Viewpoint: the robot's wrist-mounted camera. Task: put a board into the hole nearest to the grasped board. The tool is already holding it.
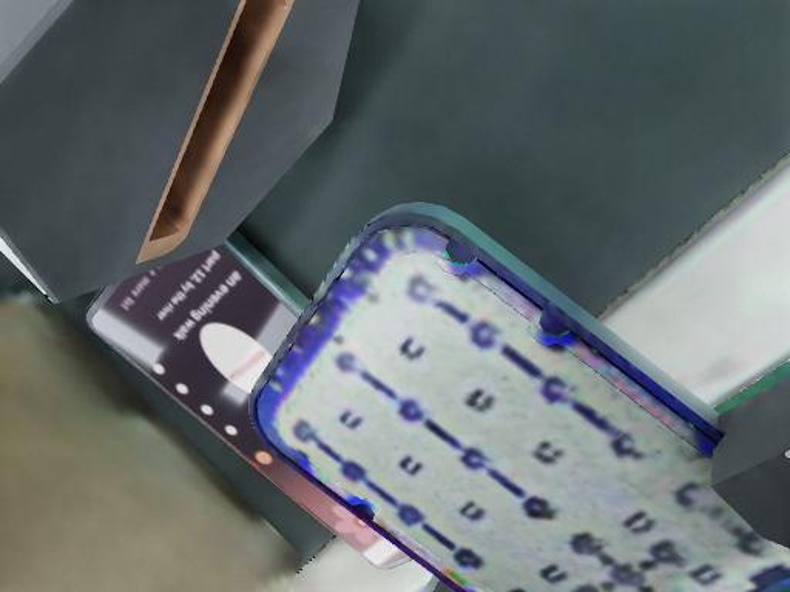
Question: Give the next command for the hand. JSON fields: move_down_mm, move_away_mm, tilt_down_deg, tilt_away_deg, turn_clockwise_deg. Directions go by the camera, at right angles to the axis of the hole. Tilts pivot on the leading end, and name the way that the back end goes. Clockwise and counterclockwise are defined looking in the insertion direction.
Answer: {"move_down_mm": -10.7, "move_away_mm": 8.9, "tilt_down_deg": 6, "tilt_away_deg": -6, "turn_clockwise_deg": -2}
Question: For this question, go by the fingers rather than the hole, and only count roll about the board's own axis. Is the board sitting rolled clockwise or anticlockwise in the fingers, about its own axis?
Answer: Clockwise
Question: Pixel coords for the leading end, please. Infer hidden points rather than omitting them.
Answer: (306, 310)
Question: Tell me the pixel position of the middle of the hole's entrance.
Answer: (213, 130)
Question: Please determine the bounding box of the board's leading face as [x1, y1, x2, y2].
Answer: [242, 205, 379, 402]
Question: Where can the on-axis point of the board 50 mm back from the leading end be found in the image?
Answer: (581, 515)
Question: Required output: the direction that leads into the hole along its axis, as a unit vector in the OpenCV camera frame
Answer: [-0.74, -0.67, 0.09]
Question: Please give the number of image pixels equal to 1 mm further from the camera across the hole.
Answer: 3.4
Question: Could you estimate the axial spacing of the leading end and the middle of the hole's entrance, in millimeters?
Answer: 34.5 mm
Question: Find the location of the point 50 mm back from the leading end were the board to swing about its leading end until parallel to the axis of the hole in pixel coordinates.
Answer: (572, 558)
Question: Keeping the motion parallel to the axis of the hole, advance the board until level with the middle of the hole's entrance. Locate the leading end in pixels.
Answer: (141, 155)
